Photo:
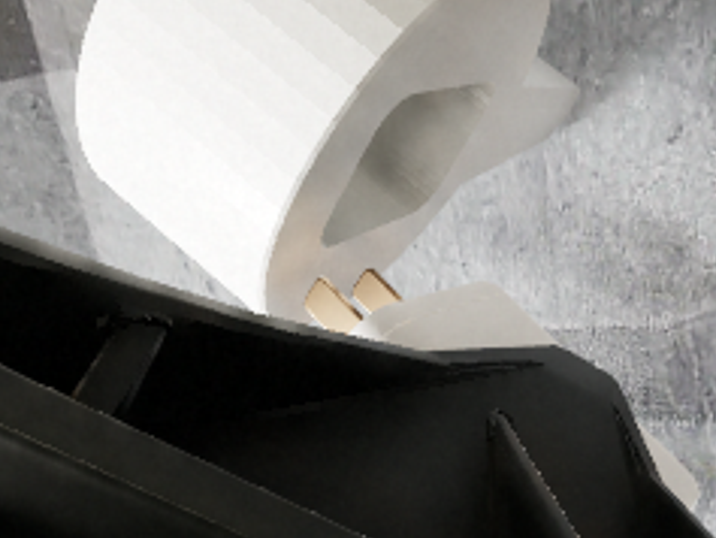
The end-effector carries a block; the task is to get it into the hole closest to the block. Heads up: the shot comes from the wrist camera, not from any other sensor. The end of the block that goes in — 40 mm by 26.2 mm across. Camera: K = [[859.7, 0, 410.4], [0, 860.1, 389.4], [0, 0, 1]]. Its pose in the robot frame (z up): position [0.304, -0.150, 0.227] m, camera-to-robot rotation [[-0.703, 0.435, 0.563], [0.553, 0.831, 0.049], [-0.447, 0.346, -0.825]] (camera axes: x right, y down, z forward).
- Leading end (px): [337, 283]
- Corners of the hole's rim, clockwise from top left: [393, 96], [504, 79], [426, 207], [308, 255]
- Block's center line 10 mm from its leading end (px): [377, 326]
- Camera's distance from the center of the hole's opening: 15.0 cm
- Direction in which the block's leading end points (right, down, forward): [-0.66, -0.71, 0.25]
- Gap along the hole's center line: 4.9 mm
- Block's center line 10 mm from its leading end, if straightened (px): [383, 322]
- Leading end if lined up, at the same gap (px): [435, 179]
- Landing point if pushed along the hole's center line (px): [314, 264]

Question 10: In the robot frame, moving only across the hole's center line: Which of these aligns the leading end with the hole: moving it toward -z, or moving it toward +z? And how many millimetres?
-z, 17.0 mm

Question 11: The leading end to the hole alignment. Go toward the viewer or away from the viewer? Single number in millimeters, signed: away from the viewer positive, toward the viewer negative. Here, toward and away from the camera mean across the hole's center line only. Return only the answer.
7.4

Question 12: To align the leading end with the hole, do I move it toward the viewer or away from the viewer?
Away

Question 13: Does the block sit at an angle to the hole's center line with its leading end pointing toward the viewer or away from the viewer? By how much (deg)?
Away, 7.1°

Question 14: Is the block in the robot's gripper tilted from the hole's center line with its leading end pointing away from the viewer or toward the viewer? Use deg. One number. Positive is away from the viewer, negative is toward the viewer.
7.1

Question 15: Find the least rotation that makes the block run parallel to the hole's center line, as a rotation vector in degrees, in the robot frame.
[-8, -3, 2]

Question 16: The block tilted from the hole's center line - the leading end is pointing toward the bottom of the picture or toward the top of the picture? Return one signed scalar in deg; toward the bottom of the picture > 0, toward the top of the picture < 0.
-5.4

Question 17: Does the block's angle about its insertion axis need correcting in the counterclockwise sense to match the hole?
Yes.

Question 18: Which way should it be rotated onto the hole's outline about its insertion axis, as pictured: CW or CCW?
CCW

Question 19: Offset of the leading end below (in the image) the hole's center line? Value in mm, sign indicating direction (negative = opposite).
23.4

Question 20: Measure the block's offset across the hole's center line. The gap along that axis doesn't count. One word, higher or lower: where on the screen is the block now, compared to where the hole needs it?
lower

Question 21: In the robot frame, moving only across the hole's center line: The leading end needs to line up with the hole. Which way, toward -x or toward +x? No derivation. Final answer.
-x

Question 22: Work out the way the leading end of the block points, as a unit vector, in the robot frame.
[0.30, -0.94, -0.15]

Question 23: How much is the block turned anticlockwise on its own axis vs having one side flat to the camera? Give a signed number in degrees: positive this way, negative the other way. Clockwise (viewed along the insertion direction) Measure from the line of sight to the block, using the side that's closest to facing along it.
31.9
